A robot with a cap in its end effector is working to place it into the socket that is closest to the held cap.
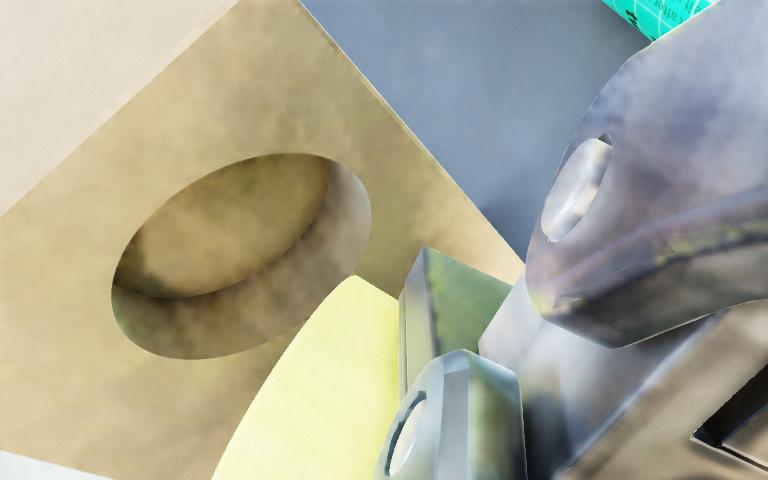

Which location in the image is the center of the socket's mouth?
(249, 264)
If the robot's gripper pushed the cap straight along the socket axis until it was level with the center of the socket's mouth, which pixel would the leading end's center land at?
(223, 284)
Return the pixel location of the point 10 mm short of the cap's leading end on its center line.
(362, 444)
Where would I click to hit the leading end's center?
(283, 394)
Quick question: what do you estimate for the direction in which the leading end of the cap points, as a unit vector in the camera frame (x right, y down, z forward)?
[-0.85, -0.50, 0.14]
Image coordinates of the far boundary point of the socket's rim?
(286, 332)
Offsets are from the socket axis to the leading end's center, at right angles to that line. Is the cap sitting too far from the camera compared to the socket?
Yes
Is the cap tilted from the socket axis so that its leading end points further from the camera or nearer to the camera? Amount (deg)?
nearer, 22.0°
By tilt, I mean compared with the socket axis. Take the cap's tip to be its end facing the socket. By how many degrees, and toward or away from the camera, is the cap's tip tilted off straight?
22.0 degrees, toward the camera.
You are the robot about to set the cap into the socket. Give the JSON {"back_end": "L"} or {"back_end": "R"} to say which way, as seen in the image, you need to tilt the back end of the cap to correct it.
{"back_end": "L"}
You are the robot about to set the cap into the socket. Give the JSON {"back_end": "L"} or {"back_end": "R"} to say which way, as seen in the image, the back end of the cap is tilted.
{"back_end": "R"}
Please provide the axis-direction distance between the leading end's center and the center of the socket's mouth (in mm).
17.4 mm
